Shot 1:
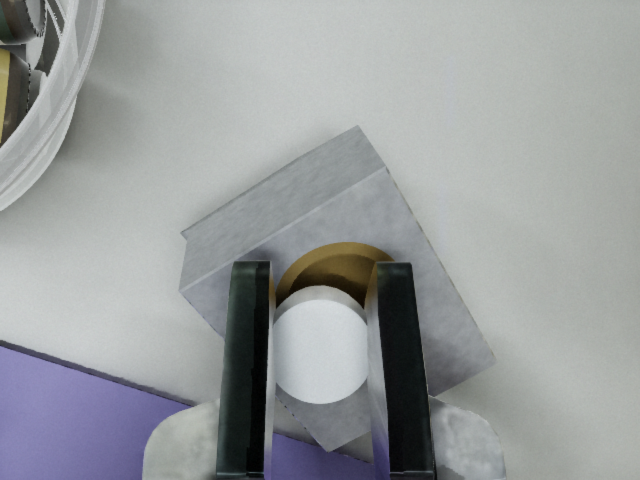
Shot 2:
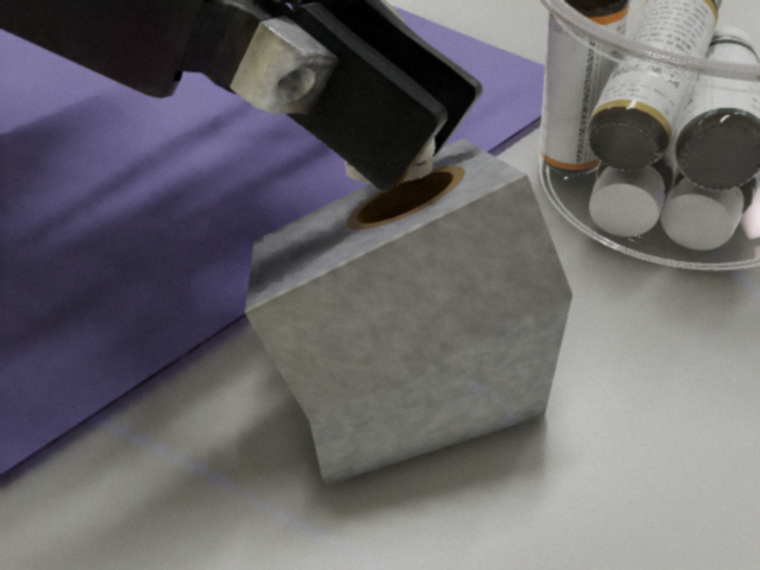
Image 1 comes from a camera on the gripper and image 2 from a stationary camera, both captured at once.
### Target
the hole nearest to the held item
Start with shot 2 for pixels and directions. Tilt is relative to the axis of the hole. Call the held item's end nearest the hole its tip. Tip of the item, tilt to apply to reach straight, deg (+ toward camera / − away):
3°

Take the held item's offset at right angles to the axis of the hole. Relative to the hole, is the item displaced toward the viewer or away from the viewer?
Away from the viewer

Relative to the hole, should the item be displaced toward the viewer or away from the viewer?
Toward the viewer

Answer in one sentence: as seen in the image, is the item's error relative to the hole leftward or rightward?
Its error is leftward.

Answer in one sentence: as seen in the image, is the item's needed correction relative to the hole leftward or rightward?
Its needed correction is rightward.

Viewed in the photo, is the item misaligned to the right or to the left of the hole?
Left

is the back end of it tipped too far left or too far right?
right

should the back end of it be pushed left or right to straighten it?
left
